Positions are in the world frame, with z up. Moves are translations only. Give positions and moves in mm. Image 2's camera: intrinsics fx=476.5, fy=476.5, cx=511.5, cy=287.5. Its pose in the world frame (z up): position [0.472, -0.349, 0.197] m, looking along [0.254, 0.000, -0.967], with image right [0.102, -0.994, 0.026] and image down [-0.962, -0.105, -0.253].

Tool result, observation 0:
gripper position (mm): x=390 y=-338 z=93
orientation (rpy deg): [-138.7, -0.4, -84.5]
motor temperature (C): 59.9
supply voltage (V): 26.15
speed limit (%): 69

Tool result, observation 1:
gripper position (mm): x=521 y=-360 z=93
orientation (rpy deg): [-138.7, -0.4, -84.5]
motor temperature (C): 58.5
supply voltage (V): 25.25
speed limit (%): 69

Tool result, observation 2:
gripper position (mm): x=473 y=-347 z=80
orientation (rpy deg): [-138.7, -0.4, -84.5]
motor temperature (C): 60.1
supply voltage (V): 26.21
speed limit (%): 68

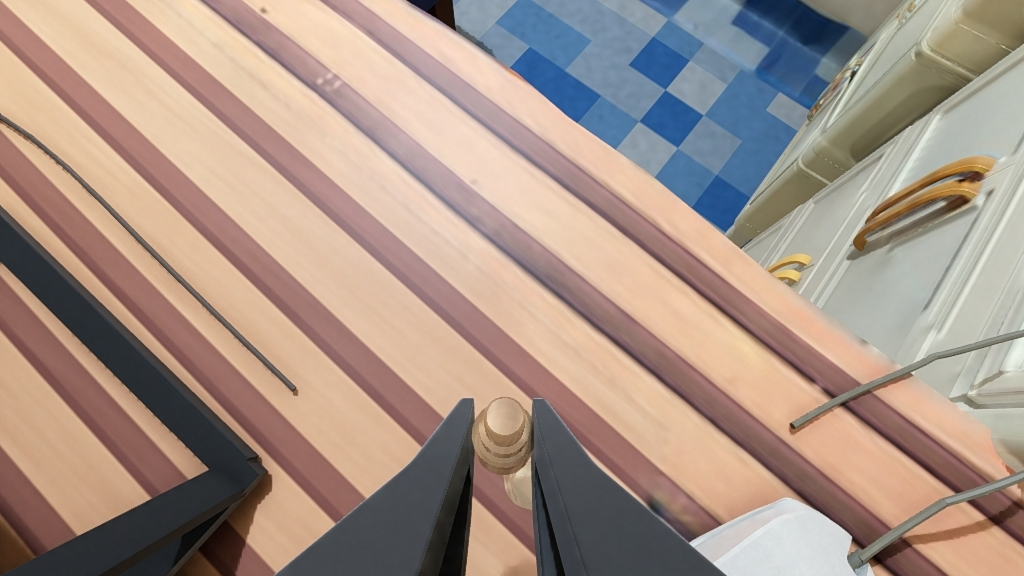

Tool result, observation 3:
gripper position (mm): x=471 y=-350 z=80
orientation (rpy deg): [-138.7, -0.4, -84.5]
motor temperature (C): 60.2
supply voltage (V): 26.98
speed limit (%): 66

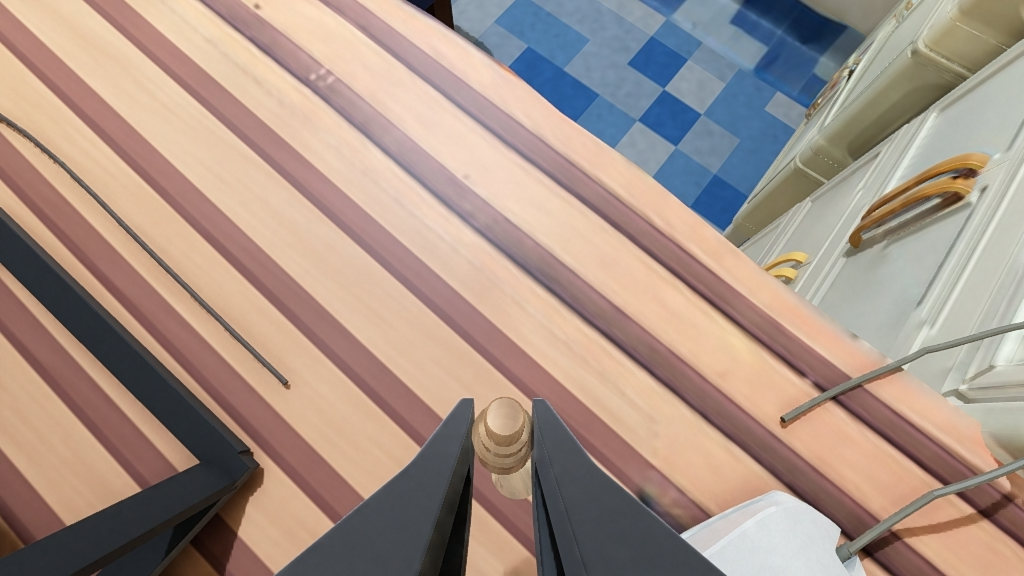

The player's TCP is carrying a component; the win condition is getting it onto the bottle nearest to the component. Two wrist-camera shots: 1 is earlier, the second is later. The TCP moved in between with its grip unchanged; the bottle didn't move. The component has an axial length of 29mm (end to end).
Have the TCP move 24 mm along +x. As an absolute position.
x=495 y=-350 z=80
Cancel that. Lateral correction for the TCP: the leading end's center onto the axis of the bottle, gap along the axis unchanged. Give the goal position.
x=463 y=-355 z=80
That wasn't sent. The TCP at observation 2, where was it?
x=473 y=-347 z=80
